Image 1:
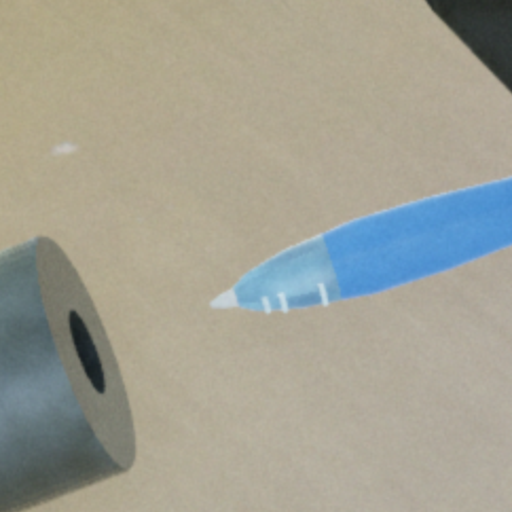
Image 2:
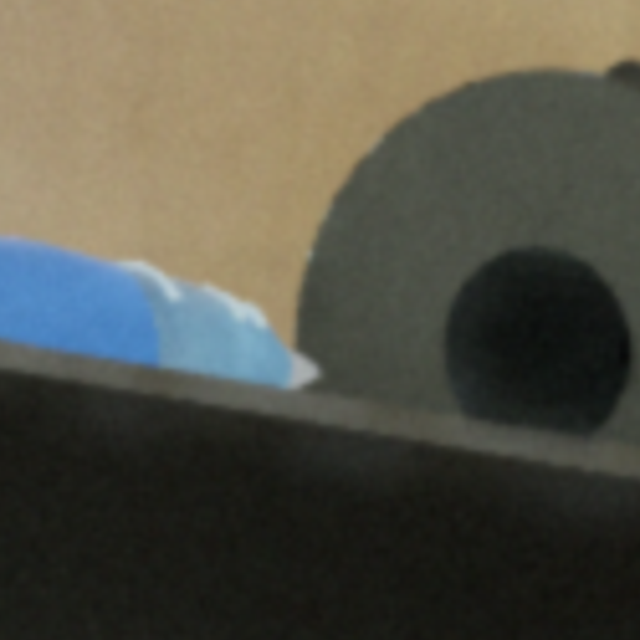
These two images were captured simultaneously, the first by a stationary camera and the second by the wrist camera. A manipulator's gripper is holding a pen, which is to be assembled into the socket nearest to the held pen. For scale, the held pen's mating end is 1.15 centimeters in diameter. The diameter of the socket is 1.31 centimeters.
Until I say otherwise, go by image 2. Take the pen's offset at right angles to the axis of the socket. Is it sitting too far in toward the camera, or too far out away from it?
Too far out away from it

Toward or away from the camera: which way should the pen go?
Toward the camera

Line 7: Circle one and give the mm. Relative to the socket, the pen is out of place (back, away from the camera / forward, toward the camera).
Back, away from the camera, 6.1 mm

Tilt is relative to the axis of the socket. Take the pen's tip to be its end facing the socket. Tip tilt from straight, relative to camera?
9.3° toward the camera.

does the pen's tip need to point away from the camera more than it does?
yes

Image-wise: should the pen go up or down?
Up

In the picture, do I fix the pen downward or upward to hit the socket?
Fix it upward in the picture.

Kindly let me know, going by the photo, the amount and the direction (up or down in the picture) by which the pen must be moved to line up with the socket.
Up, 2.0 mm
